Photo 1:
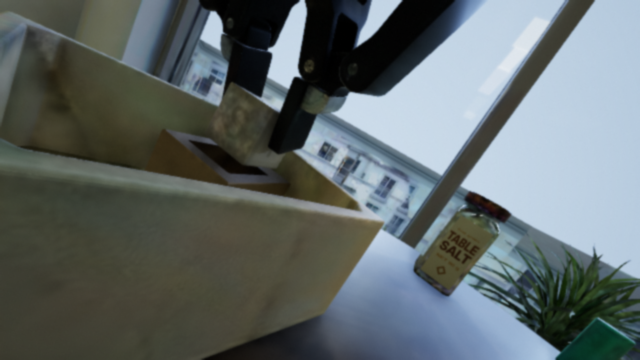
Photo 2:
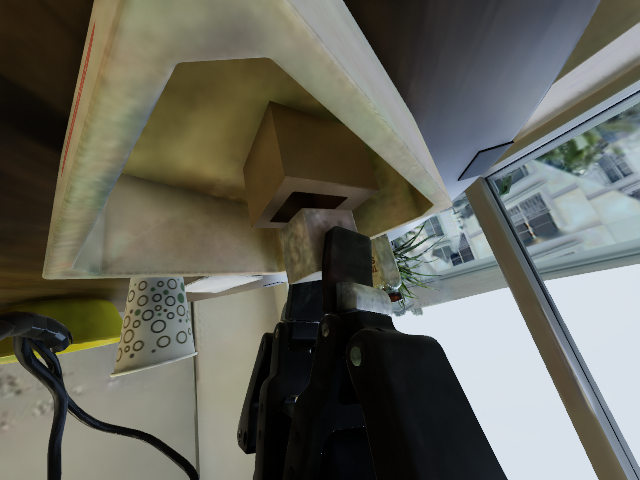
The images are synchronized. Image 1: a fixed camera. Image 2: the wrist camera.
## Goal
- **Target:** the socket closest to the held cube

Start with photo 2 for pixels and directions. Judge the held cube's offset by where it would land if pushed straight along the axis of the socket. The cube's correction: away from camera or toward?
Toward the camera.

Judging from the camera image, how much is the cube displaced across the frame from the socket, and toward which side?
1.9 mm toward the right

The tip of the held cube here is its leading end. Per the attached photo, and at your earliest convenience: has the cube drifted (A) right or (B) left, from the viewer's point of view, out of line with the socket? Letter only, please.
A
